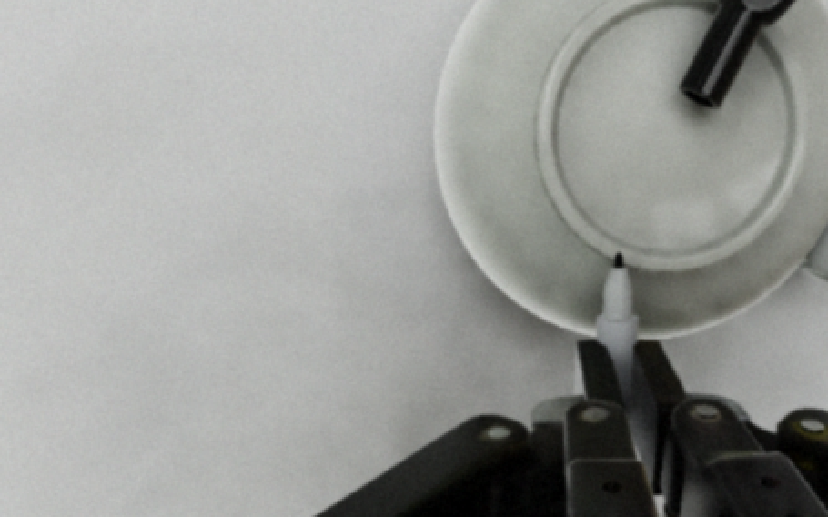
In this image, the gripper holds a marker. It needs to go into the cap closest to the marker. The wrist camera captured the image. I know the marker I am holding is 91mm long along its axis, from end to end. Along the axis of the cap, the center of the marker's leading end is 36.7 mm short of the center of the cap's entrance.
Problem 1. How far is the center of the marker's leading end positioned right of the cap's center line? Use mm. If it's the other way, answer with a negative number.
-0.1

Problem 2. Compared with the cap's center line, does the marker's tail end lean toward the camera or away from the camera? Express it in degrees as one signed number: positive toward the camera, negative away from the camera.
-7

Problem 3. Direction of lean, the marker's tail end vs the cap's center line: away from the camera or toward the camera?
Away

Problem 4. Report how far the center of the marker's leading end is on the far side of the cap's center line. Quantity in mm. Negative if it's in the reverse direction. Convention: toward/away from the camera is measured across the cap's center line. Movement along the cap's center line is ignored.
4.4

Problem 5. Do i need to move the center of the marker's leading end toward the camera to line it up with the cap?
Yes

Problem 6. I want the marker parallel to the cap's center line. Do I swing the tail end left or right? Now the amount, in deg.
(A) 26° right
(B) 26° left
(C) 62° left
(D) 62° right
B

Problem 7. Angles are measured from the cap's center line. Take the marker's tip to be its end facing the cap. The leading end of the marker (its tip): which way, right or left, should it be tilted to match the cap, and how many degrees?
Right, 26°
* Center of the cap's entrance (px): [698, 98]
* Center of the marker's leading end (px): [619, 250]
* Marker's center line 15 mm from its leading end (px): [617, 313]
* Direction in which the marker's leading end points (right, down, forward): [0.00, -0.96, -0.29]
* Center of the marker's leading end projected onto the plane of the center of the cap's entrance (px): [696, 102]
